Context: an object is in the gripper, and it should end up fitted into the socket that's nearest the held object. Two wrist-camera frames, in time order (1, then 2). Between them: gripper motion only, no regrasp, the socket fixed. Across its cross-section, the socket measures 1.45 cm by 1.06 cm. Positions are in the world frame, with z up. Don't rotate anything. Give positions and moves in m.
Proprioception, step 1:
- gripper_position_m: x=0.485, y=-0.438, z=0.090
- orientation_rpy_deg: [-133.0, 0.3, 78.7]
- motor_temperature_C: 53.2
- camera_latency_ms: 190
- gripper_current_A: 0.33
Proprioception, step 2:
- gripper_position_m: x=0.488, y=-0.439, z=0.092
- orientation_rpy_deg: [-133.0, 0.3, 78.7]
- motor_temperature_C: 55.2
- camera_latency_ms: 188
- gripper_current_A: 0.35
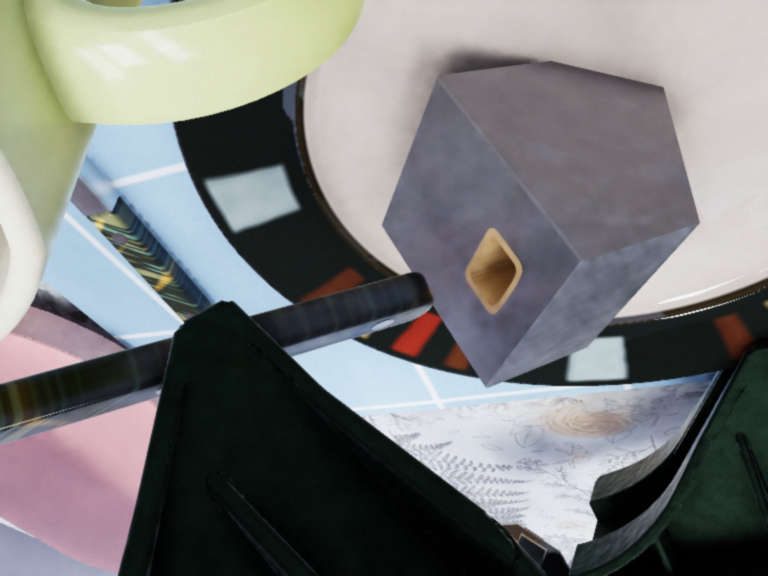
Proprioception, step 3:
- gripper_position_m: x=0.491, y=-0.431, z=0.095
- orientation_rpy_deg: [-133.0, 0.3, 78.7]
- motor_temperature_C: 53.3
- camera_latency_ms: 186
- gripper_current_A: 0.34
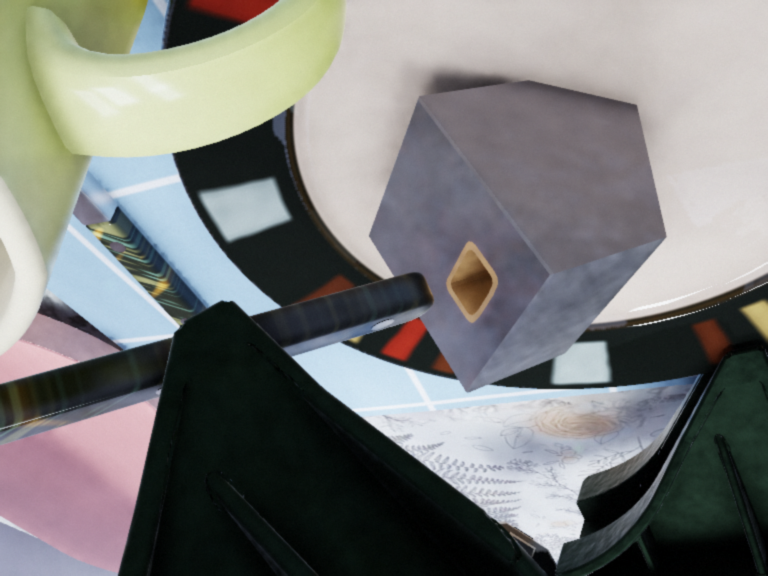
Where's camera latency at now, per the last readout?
186 ms

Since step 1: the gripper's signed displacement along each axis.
x=0.006, y=0.007, z=0.005

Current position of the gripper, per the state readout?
x=0.491, y=-0.431, z=0.095
